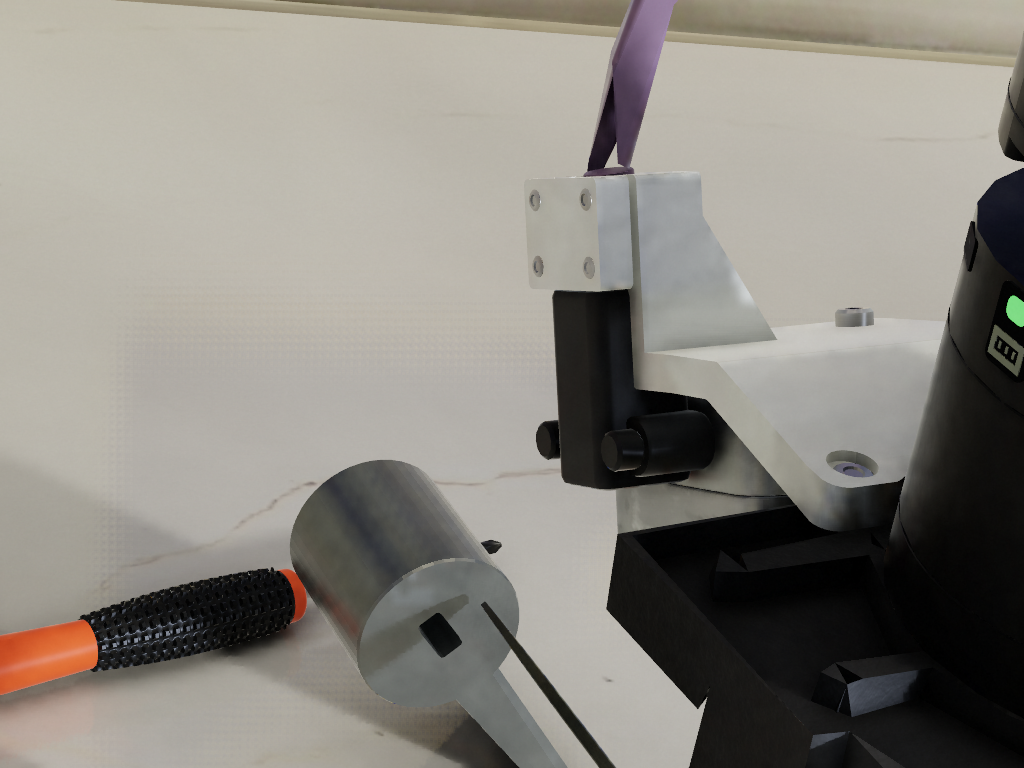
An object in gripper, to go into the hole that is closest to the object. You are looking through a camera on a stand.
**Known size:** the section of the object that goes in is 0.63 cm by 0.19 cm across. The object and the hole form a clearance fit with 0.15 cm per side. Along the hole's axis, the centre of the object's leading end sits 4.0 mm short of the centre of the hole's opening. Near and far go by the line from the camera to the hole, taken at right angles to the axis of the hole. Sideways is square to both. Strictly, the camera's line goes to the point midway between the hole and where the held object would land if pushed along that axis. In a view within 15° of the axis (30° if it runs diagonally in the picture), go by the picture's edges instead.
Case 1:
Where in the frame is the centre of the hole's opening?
(440, 635)
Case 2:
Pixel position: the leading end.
(484, 605)
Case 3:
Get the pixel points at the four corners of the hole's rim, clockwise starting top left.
(416, 627), (438, 610), (463, 642), (441, 659)
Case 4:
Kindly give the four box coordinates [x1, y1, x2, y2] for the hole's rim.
[416, 610, 463, 659]
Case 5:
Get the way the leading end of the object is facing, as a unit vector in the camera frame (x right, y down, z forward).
[-0.42, -0.49, 0.76]
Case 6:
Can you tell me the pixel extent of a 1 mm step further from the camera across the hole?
4.4
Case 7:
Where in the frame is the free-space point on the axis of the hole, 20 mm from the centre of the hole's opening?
(484, 699)
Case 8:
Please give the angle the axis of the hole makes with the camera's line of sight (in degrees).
40.9 deg
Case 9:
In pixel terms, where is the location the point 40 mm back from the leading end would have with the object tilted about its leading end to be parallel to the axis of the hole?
(581, 737)
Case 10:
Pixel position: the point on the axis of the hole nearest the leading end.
(448, 647)
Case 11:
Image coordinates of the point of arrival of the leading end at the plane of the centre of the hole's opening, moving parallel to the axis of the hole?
(475, 592)
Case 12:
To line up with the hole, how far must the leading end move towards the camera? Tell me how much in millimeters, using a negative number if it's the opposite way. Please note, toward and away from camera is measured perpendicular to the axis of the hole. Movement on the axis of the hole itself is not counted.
-3
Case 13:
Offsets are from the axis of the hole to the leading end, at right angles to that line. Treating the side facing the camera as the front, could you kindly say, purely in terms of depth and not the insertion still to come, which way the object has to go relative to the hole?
Toward the back
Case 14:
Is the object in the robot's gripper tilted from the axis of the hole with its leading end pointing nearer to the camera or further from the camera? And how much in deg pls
nearer, 2.7 deg
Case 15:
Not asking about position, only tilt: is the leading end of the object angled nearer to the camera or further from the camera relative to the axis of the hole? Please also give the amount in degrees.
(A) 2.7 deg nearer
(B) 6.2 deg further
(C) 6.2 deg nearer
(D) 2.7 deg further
A
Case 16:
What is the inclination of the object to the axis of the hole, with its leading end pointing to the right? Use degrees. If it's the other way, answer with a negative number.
-0.6
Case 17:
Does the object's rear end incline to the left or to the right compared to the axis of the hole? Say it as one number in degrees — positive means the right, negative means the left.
0.6
